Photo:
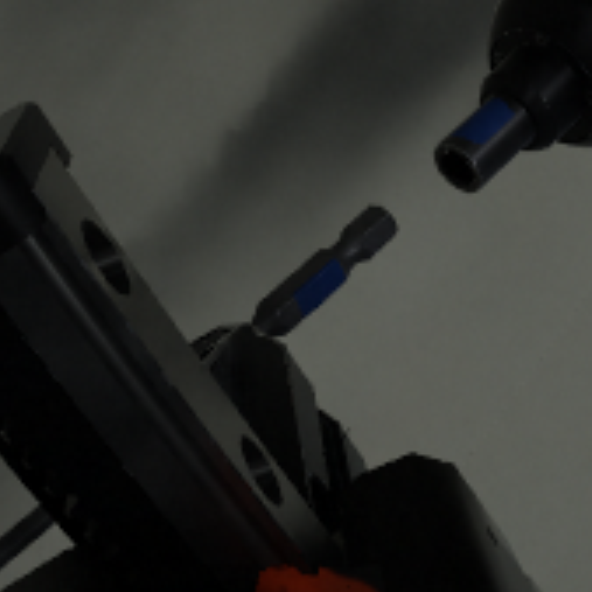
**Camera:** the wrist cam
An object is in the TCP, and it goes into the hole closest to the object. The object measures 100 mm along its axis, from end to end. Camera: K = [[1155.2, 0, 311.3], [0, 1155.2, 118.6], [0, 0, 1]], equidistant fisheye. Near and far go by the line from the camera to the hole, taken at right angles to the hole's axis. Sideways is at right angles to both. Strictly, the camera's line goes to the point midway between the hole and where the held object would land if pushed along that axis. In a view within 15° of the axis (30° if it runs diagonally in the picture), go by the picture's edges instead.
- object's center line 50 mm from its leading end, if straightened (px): [157, 421]

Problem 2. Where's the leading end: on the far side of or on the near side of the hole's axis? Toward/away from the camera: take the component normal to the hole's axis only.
far side
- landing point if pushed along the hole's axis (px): [438, 170]
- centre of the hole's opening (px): [456, 169]
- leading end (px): [385, 218]
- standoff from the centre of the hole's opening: 13.6 mm
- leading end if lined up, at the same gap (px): [402, 218]
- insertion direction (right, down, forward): [0.69, -0.56, 0.47]
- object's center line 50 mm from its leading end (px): [155, 421]
